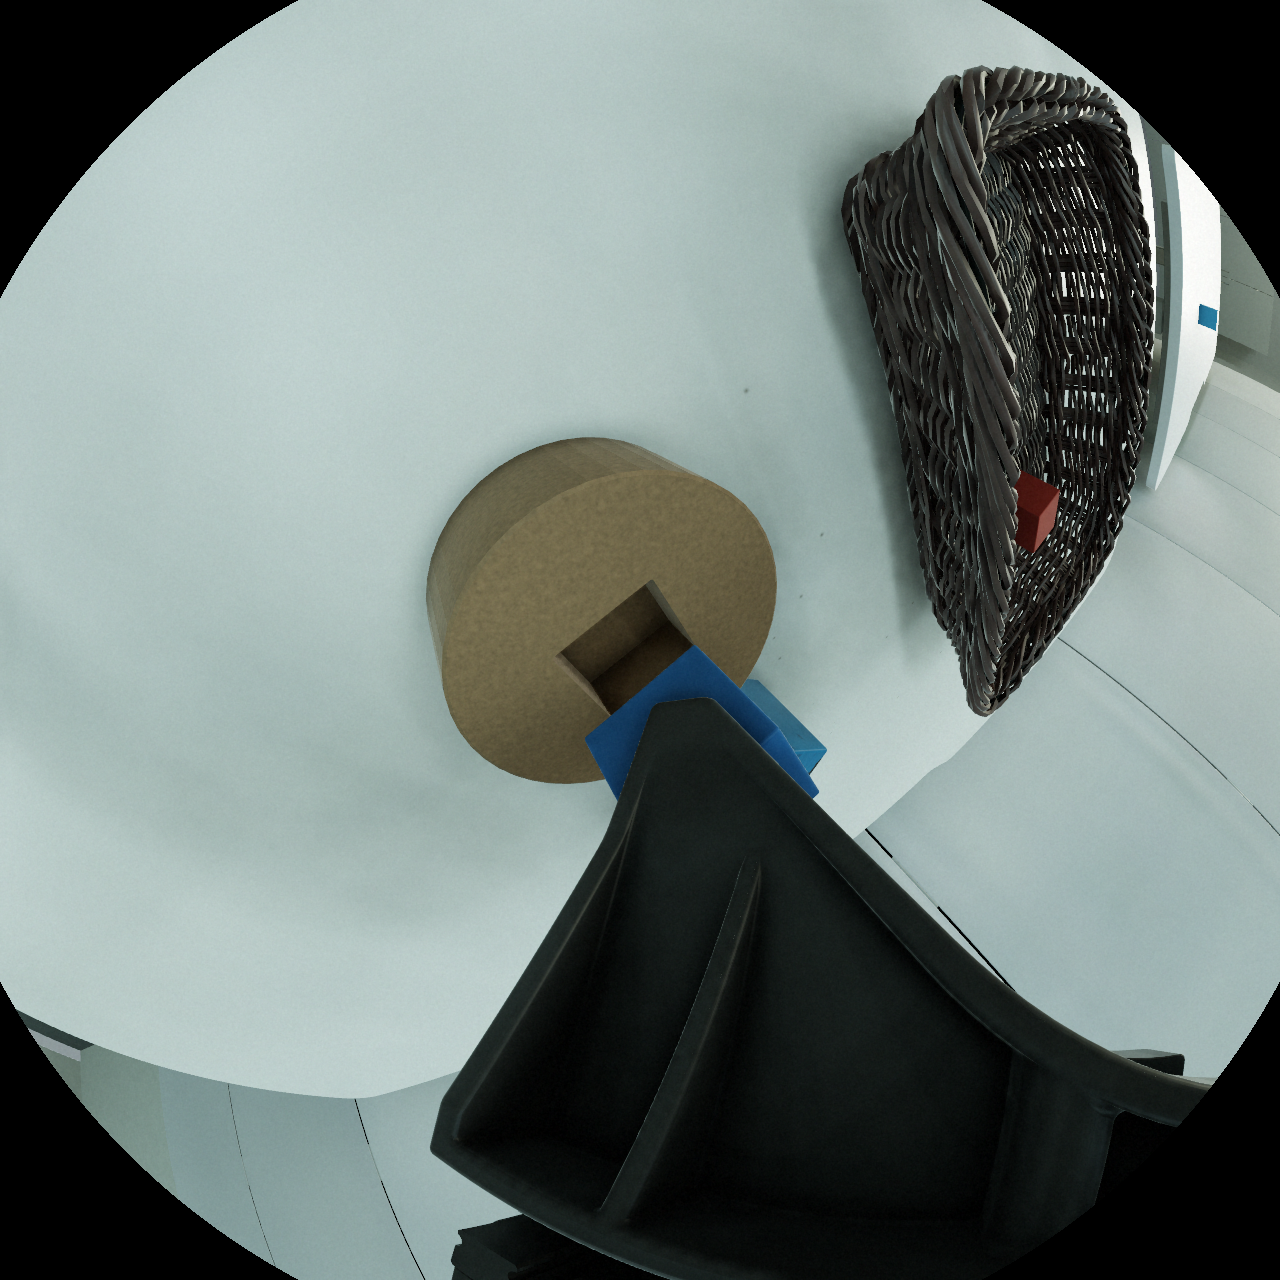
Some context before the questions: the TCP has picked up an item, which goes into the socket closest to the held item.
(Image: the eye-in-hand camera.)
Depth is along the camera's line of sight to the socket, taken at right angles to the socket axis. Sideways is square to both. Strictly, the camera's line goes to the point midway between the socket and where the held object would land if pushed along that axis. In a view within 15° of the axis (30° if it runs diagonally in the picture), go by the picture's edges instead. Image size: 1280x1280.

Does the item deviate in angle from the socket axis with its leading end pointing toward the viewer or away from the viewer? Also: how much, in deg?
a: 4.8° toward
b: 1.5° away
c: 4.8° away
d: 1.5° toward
c
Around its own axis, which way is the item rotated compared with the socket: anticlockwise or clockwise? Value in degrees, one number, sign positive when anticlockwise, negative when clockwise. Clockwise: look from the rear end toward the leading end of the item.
+2.4
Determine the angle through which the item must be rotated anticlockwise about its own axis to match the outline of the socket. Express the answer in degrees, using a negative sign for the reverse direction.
-2.4
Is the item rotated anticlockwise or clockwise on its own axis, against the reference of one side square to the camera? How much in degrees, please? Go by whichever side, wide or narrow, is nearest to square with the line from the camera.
4.8° anticlockwise
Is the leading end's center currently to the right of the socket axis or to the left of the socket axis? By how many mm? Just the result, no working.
2.6 mm left
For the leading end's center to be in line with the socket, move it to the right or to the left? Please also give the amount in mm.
2.6 mm right
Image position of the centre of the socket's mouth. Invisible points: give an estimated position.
[631, 654]
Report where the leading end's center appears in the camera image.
[672, 725]
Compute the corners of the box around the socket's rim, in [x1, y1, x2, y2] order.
[551, 578, 698, 719]
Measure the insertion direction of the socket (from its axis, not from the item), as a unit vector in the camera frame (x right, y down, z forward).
[-0.44, -0.53, 0.73]
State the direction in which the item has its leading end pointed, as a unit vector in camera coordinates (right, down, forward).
[-0.41, -0.47, 0.78]
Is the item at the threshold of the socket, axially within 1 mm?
No
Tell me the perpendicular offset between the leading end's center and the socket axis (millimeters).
2.8
